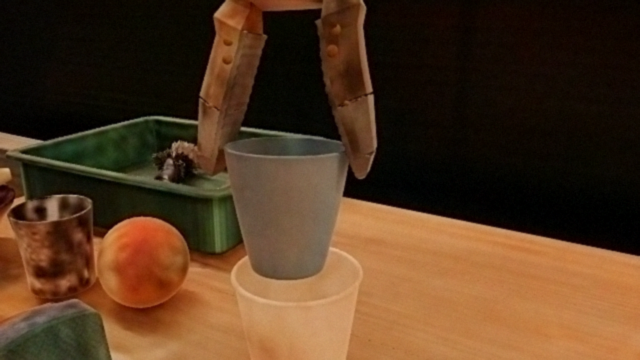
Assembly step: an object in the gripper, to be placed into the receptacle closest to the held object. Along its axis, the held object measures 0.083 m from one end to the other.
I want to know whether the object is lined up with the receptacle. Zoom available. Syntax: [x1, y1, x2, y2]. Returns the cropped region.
[200, 110, 450, 360]
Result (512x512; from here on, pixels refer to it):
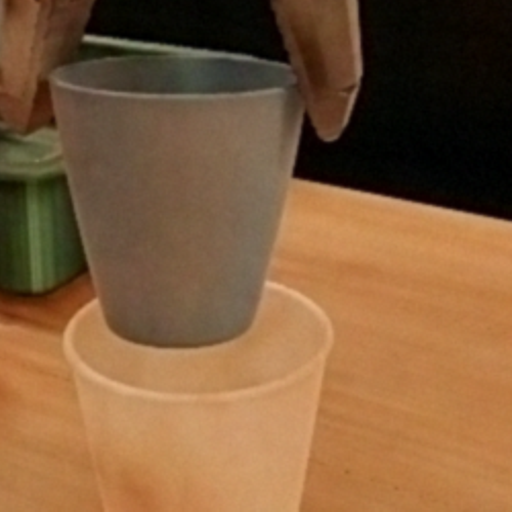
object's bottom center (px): x=180, y=323
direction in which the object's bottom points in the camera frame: [-0.01, 0.98, 0.21]

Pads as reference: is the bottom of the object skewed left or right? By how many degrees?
0°
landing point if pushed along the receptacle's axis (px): x=180, y=336

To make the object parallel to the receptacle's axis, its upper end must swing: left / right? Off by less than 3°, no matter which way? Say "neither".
neither
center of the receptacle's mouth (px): x=199, y=328
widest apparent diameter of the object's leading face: 147 px
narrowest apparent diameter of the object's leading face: 54 px
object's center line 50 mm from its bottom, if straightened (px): x=177, y=179

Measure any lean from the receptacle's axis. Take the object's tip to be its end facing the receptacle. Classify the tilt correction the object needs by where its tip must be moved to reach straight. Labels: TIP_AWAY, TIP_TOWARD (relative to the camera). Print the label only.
TIP_AWAY

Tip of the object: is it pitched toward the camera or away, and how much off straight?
Toward, 6°
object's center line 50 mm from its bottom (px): x=180, y=174

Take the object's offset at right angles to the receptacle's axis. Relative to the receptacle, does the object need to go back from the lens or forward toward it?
Back from the lens, 5 mm.
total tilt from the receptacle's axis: 6°
